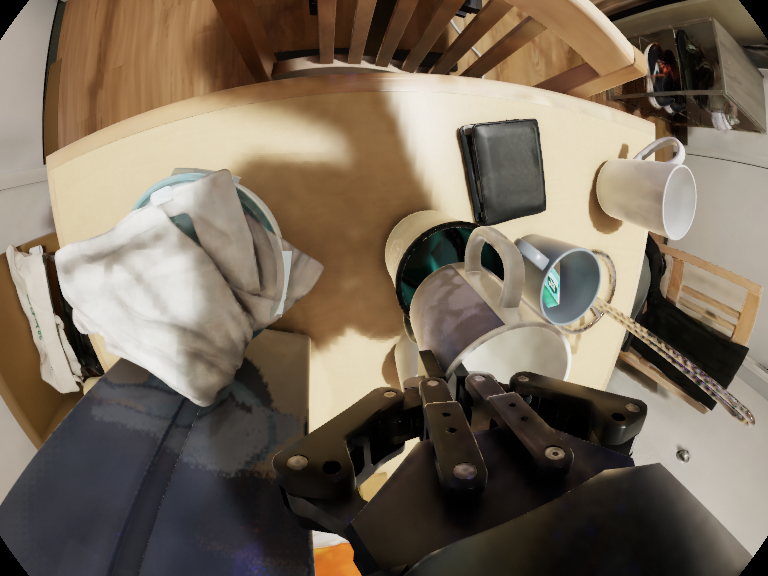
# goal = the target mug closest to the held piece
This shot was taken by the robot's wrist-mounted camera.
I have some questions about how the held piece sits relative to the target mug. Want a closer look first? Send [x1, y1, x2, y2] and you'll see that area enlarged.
[320, 160, 580, 420]
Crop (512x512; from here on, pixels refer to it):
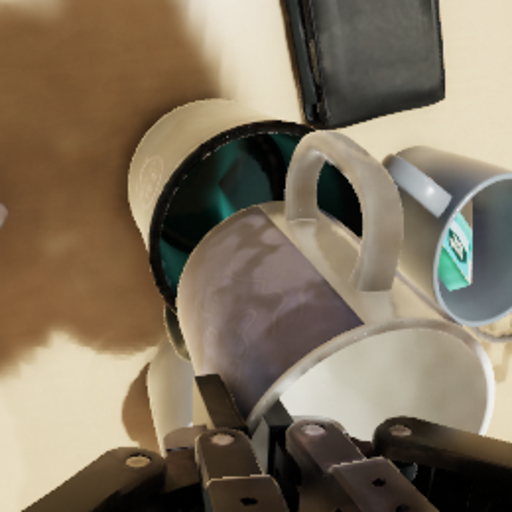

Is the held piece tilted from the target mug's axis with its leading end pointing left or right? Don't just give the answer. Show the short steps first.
Leading end at (272, 293)
50 mm back along its center line: (318, 363)
If it were straight, that would be at (326, 360)
The difference has a component of 7.1 px left
At about 2.84 px/mm, that's 7.1 / 2.84 = 2.5 mm
Its back end leans asin(2.5 / 50) = 3° that way, so its leading end points right
Answer: right

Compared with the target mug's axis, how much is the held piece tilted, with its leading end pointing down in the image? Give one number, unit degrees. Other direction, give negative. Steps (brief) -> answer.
Leading end at (272, 293)
50 mm back along its center line: (318, 363)
If it were straight, that would be at (326, 360)
The difference has a component of 1.4 px down in the image
At about 2.72 px/mm, that's 1.4 / 2.72 = 0.5 mm
Its back end leans asin(0.5 / 50) = 1° that way, so its leading end points up in the image
Answer: -1

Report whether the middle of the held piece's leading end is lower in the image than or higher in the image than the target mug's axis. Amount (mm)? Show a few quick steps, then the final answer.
Leading end at (272, 293), target mug at (267, 240)
Gap along the axis ≈ 33.7 mm
Pushed straight in, it lands at (245, 259)
Its miss has a component of 18.5 px down in the image
Scale that way ≈ 2.17 px/mm
Offset = 18.5 / 2.17 = 8.5 mm
Answer: lower, 8.5 mm

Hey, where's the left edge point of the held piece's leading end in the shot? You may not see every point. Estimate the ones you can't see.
(176, 298)

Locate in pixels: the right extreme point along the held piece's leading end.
(359, 288)

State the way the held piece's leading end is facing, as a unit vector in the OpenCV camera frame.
[-0.09, -0.38, 0.92]

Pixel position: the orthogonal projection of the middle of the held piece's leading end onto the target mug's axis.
(298, 271)
